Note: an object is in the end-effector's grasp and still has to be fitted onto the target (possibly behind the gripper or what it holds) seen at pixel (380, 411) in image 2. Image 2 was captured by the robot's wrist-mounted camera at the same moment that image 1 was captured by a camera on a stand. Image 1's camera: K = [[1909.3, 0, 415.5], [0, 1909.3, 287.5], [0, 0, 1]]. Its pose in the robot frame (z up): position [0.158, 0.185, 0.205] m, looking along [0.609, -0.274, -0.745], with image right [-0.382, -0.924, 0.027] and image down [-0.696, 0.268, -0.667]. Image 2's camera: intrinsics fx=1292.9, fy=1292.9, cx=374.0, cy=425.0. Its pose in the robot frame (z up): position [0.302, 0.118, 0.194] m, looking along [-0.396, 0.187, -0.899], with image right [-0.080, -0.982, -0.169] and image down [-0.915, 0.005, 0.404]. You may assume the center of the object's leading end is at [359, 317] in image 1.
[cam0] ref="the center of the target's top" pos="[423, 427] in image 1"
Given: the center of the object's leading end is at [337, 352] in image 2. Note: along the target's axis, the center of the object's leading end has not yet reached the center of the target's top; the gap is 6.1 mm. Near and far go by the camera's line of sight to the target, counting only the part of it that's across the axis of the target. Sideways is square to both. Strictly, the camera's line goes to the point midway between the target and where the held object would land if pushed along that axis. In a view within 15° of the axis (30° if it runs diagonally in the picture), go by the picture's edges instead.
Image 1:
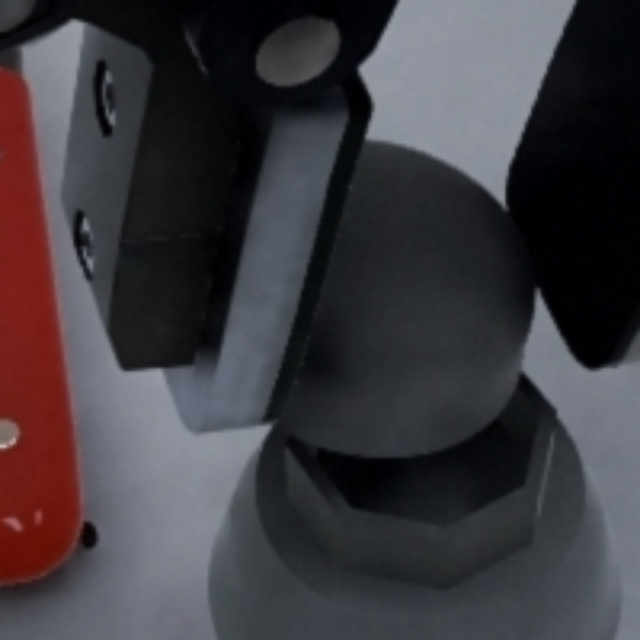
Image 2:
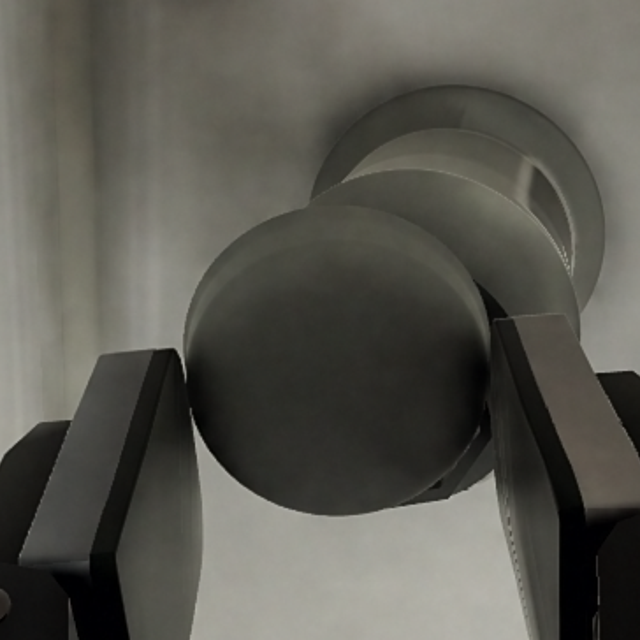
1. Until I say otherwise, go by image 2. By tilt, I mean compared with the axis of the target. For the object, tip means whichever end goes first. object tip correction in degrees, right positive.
12

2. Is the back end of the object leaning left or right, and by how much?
Right, 12°

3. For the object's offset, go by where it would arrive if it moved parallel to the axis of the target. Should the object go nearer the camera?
No

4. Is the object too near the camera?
Yes
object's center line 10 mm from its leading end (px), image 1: [385, 241]
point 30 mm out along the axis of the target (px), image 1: [435, 184]
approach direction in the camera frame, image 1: [-0.03, 0.67, 0.74]
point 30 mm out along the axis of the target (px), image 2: [320, 554]
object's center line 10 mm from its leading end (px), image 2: [338, 399]
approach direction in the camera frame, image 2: [0.17, -0.40, 0.90]
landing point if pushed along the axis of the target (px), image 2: [349, 331]
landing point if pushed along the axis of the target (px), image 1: [359, 362]
